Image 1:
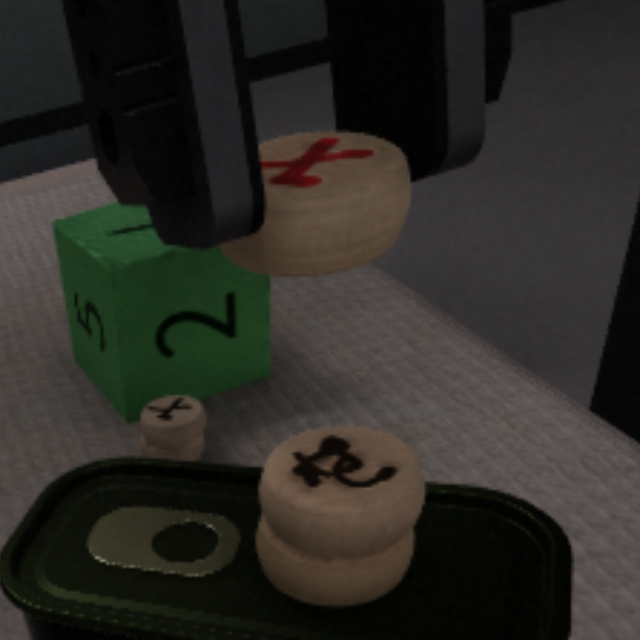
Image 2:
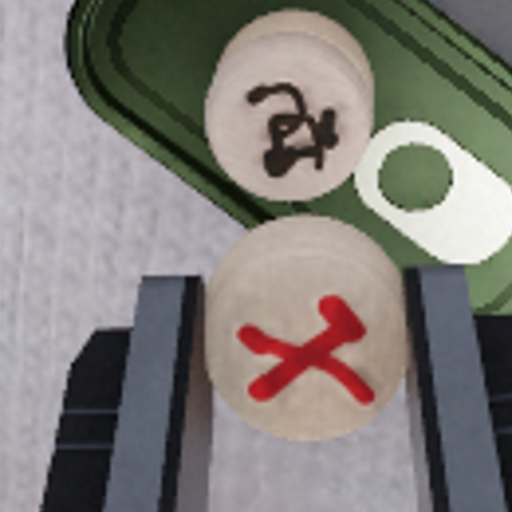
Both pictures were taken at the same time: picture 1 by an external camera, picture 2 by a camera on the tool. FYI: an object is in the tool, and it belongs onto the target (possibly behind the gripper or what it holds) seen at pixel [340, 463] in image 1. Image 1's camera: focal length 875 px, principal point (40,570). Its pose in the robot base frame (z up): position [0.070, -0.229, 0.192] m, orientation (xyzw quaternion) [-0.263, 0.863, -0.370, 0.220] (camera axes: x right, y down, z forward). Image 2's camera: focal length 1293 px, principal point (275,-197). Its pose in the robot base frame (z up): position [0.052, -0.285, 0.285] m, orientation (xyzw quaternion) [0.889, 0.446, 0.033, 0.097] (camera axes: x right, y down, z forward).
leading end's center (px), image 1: (307,239)
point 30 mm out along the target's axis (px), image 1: (347,275)
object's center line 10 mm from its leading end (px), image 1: (310,163)
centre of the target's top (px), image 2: (288,131)
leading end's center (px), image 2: (306,303)
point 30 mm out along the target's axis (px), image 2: (283,241)
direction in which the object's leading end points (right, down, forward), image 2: [0.03, -0.13, 0.99]
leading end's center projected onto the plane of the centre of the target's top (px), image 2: (307,168)
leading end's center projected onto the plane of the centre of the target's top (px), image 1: (305,450)
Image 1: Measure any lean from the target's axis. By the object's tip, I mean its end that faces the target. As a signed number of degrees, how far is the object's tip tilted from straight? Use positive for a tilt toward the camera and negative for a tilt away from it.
-4°
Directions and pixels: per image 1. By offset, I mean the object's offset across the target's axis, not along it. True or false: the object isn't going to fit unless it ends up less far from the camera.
True
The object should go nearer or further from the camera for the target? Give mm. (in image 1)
Nearer, 3.8 mm.
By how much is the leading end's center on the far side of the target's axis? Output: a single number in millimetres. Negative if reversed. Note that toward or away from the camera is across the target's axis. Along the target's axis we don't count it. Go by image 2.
+5.8
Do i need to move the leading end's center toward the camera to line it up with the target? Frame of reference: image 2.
yes
